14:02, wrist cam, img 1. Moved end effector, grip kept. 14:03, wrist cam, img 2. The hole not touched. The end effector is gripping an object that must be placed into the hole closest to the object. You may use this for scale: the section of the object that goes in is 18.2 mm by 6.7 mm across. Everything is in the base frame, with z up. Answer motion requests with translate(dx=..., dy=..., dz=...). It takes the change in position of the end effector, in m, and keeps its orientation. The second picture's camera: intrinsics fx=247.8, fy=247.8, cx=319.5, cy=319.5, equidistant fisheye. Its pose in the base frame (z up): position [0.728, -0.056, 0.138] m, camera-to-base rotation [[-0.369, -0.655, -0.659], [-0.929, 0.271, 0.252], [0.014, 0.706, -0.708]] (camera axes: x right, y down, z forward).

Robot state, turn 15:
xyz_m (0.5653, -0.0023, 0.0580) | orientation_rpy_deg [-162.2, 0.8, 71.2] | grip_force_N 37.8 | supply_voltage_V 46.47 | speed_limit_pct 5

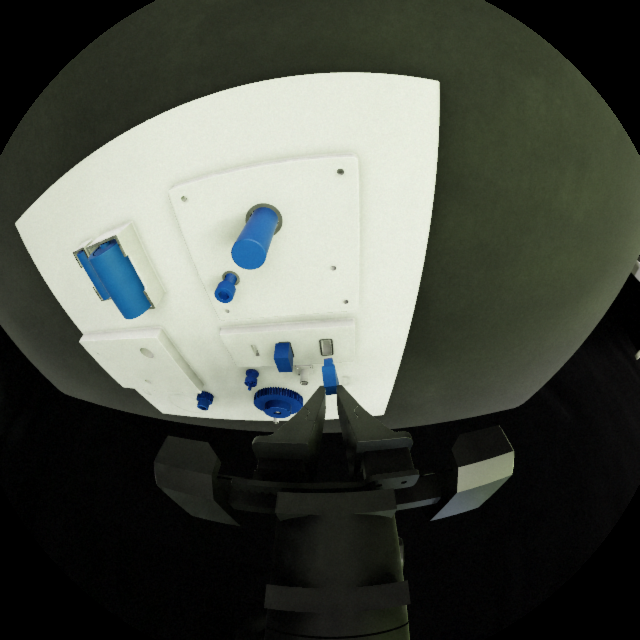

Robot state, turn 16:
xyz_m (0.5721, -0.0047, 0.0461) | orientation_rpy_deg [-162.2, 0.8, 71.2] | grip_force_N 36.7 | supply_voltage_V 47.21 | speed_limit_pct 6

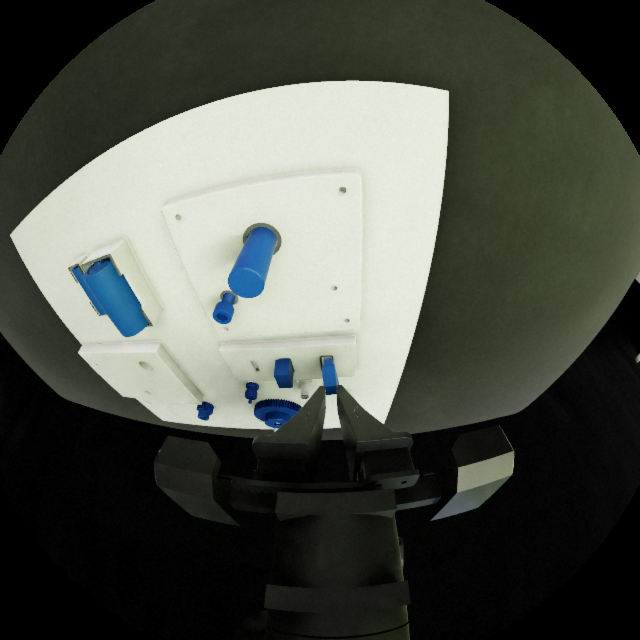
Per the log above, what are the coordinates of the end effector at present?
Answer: (0.5721, -0.0047, 0.0461)

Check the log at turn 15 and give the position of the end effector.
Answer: (0.5653, -0.0023, 0.0580)
